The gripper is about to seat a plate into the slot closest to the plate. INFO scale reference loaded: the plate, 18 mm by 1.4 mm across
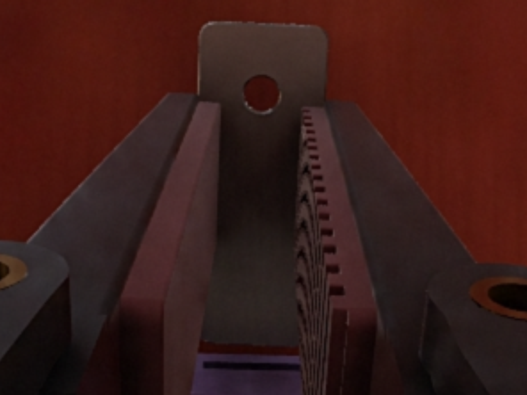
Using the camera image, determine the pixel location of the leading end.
(251, 344)
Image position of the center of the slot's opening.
(265, 366)
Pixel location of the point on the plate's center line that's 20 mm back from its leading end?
(256, 217)
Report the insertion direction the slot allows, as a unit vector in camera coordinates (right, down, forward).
[-0.03, 0.95, 0.32]
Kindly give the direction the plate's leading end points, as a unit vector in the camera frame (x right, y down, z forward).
[-0.04, 0.94, 0.32]
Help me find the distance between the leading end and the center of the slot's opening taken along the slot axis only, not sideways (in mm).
3.8 mm
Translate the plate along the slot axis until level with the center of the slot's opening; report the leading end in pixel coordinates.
(251, 366)
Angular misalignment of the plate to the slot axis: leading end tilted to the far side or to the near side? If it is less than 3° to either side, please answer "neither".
neither
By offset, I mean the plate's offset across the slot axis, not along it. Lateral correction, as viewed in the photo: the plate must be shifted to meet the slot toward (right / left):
Right
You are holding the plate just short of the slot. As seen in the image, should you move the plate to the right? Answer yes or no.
Yes
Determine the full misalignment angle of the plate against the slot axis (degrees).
1°
